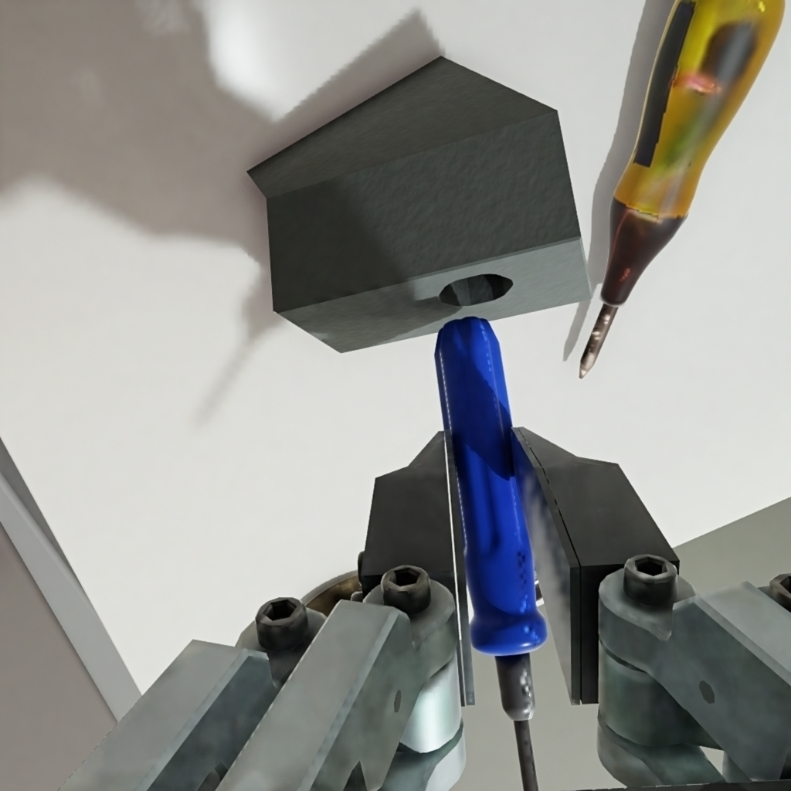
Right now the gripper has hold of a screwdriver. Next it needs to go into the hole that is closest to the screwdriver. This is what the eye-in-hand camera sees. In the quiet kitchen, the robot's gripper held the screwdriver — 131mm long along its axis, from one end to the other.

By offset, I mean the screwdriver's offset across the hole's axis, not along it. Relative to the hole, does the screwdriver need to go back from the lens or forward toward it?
Forward toward the lens, 2.7 mm.
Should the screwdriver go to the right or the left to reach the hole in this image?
The right
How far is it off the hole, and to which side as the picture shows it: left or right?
3.5 mm to the left
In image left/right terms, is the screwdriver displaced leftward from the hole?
Yes
